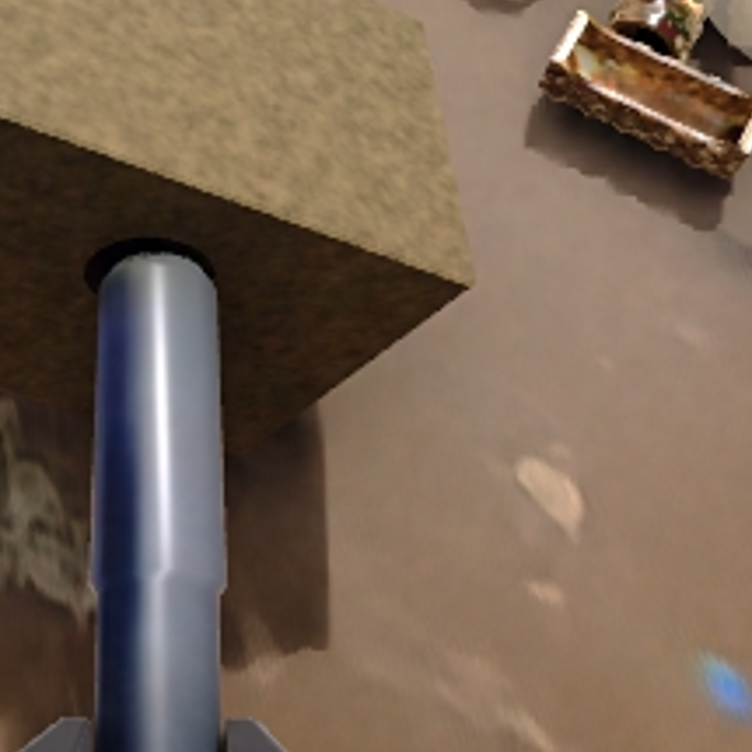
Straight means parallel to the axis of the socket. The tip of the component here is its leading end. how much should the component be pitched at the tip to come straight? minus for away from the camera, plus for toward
-6°
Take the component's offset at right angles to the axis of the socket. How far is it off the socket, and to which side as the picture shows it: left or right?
1 mm to the right
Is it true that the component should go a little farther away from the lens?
Yes
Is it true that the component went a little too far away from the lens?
No
